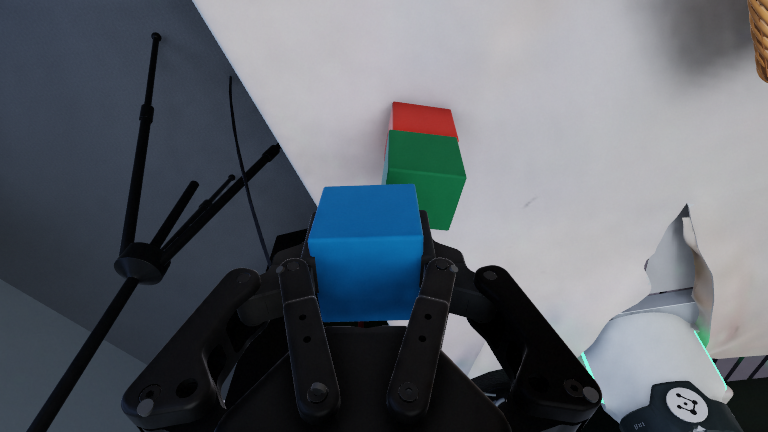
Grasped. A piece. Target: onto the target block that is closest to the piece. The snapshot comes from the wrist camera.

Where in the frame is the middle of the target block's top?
[421, 202]
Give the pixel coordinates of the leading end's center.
[371, 223]
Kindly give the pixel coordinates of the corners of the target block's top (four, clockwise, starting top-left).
[388, 169], [467, 177], [449, 231], [379, 225]
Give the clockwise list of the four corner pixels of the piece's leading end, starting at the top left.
[323, 185], [415, 182], [414, 257], [333, 259]
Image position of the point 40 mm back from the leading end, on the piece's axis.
[369, 270]
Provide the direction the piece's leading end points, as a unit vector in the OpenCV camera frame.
[0.00, -0.53, 0.85]
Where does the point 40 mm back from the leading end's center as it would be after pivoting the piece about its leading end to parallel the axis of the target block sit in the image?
[368, 281]
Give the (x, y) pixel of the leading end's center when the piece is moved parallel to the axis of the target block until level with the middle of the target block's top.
[373, 184]
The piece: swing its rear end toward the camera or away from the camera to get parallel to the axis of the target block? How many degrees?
Away, 11°
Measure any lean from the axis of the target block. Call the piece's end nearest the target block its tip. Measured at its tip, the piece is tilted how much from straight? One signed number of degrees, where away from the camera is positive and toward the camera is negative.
+11°
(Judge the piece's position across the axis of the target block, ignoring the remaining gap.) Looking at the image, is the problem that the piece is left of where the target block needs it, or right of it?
It's left of it.
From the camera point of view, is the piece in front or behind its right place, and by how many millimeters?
In front, 16.5 mm
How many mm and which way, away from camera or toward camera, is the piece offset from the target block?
16.5 mm toward the camera.
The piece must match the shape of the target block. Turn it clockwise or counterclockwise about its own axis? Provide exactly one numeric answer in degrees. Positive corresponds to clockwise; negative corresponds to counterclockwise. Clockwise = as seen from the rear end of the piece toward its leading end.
9
